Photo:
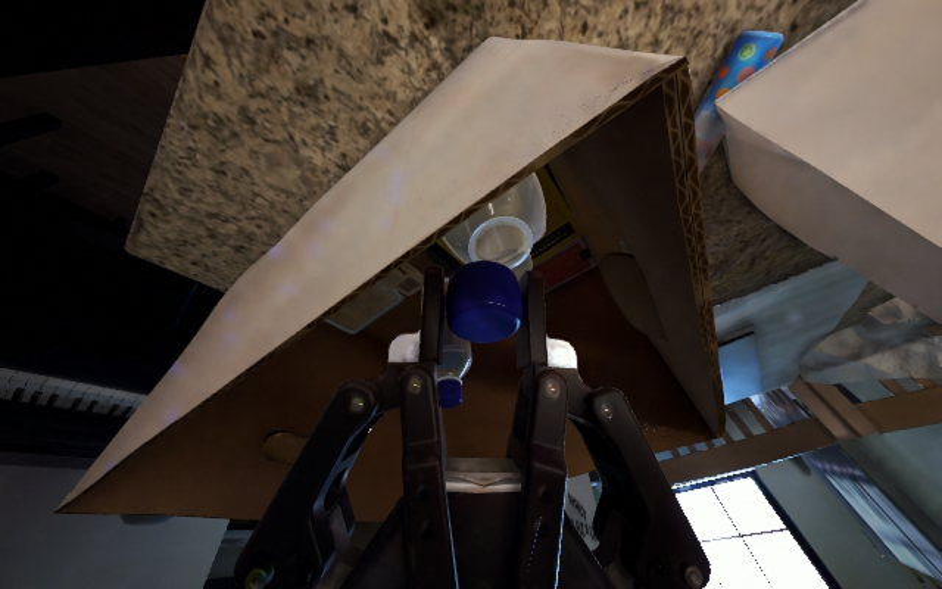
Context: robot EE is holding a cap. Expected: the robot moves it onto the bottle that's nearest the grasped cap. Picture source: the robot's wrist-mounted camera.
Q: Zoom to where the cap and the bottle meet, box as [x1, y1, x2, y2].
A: [390, 180, 570, 360]
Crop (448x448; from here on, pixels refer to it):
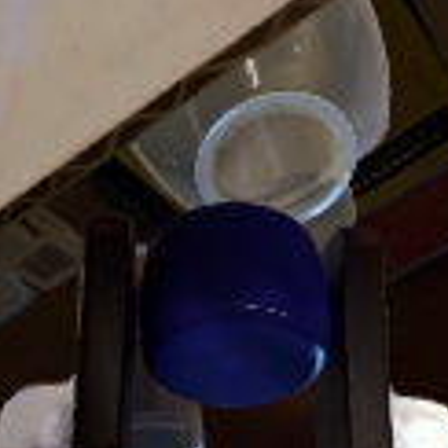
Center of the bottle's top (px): (295, 225)
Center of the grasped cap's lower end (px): (231, 260)
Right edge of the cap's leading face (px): (317, 246)
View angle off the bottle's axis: 42 degrees
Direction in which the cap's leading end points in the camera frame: [0.00, -0.78, 0.62]
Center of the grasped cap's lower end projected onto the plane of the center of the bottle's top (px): (225, 232)
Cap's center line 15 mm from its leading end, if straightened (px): (245, 323)

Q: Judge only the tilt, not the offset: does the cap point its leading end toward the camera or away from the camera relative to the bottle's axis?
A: Toward

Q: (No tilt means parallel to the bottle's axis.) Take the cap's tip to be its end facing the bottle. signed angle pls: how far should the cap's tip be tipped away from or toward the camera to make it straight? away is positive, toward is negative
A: +5°

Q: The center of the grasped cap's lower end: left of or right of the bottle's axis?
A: Left

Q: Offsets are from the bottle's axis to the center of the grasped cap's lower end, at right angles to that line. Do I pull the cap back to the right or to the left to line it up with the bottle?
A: right

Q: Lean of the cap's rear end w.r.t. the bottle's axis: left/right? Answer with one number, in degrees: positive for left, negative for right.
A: 8

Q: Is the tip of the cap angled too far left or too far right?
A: Too far right
